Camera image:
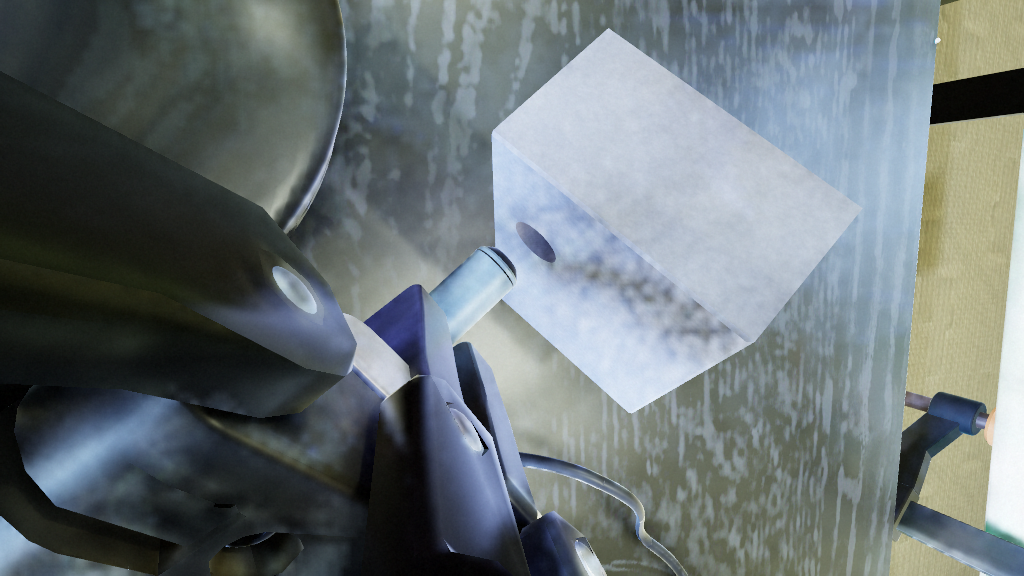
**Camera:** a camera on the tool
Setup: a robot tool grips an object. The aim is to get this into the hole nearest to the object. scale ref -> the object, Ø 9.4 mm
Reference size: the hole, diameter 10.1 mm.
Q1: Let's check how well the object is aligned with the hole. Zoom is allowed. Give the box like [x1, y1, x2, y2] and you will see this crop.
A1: [350, 190, 570, 410]
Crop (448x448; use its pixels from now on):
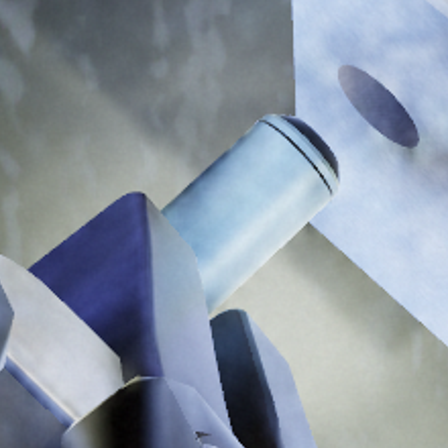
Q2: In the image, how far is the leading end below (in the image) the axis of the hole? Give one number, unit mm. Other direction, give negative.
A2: -1.7
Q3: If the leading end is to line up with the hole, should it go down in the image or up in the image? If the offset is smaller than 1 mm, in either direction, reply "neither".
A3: down
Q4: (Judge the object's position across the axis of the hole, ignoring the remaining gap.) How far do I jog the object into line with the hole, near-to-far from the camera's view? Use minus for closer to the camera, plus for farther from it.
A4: +4.3 mm
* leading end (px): (317, 139)
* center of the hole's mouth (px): (377, 107)
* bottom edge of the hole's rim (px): (416, 146)
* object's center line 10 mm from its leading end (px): (233, 217)
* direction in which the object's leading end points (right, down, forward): [0.71, -0.67, 0.21]
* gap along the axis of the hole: 7.5 mm
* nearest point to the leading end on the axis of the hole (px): (321, 162)
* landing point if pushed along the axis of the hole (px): (376, 82)
